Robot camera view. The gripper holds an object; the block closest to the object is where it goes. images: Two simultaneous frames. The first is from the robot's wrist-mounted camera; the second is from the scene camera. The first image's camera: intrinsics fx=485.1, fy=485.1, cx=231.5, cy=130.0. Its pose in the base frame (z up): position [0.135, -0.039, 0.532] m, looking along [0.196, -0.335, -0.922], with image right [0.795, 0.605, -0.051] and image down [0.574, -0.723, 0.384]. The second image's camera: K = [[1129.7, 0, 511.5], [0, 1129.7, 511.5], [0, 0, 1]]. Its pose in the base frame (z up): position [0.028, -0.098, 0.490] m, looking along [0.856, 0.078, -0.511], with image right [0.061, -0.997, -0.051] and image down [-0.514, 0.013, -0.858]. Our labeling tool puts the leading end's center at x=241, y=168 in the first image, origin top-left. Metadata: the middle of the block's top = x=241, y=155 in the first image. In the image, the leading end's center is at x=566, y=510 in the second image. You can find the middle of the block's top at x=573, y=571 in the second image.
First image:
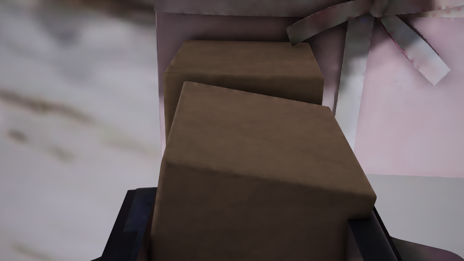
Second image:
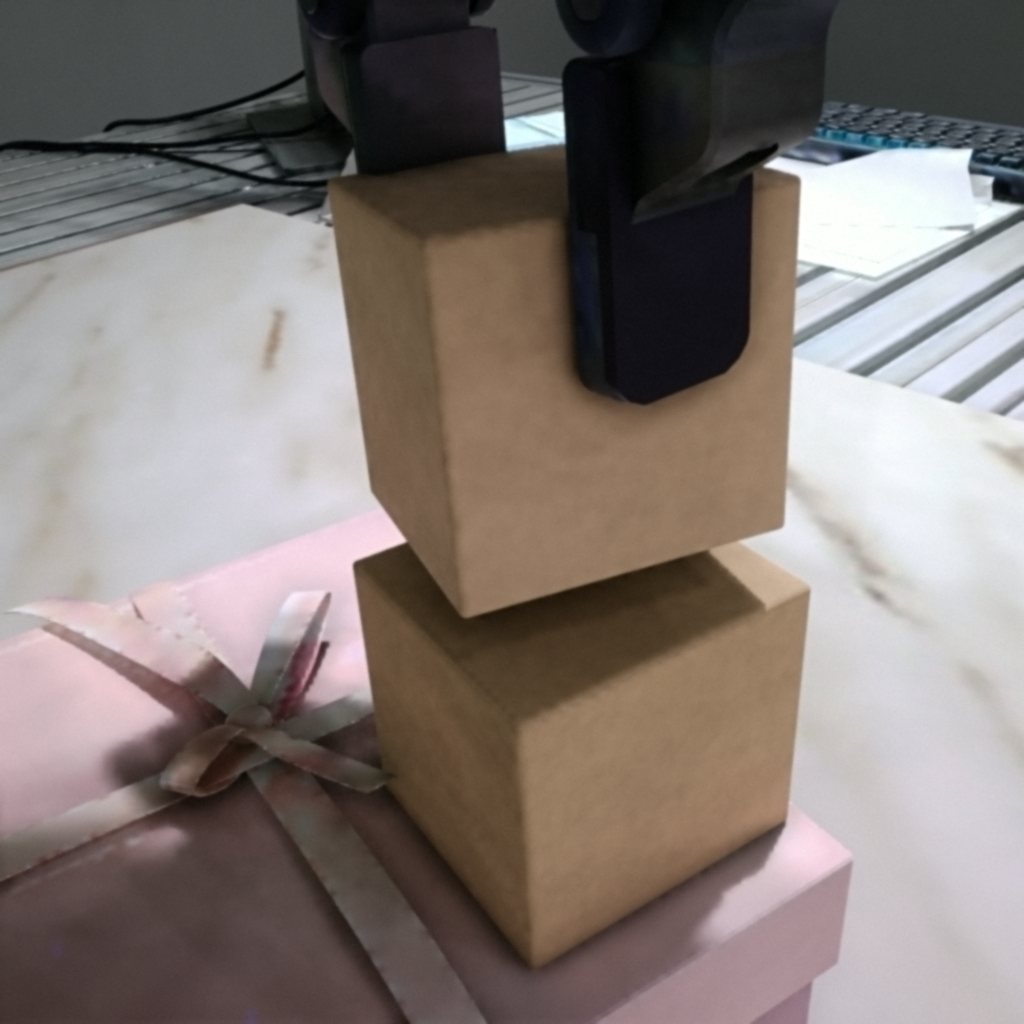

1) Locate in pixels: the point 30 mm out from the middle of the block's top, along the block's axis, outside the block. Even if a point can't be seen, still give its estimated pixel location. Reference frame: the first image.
x=237, y=204
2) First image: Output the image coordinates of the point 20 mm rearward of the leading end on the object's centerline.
x=242, y=205
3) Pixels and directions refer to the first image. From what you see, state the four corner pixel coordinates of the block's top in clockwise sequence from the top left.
x=161, y=72, x=326, y=77, x=312, y=228, x=168, y=222
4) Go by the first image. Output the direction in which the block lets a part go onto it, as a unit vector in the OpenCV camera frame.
[0.05, -0.38, 0.92]
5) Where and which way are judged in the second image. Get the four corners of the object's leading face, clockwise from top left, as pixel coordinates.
x=369, y=493, x=643, y=427, x=787, y=529, x=462, y=622
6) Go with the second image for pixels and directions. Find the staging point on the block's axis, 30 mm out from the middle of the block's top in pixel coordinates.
x=568, y=393
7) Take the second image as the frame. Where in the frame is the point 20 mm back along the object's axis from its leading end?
x=559, y=384
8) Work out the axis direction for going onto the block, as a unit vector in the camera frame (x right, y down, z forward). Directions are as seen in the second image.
[0.05, 0.86, 0.51]
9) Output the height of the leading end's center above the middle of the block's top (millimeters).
11.0
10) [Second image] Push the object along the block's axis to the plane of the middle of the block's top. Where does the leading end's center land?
x=568, y=572
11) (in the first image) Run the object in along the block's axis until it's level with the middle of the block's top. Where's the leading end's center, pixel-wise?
x=242, y=153
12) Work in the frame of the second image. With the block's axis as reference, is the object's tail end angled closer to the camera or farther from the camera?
Farther
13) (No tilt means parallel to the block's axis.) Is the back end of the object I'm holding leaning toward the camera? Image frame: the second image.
No.
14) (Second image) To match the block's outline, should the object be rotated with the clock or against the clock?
against
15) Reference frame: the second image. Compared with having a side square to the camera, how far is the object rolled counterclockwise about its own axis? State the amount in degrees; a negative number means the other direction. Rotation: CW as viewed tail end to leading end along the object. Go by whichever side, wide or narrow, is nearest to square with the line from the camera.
24
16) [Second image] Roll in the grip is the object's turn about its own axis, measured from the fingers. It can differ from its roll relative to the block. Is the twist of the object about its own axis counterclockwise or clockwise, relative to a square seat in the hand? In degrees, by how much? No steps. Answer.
15 deg clockwise
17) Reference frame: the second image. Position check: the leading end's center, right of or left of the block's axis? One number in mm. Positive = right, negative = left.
-0.8
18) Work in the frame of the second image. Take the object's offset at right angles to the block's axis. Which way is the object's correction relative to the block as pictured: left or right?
Right
